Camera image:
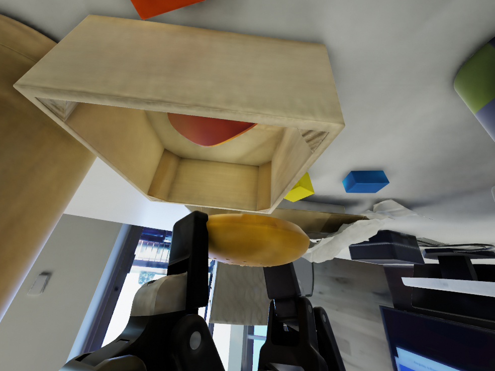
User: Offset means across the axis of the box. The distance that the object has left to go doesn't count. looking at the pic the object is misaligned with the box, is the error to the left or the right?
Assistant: to the right

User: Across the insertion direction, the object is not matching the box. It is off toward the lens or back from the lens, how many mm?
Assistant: Toward the lens, 6 mm.

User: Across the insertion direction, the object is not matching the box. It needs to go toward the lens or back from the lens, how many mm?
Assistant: Back from the lens, 6 mm.
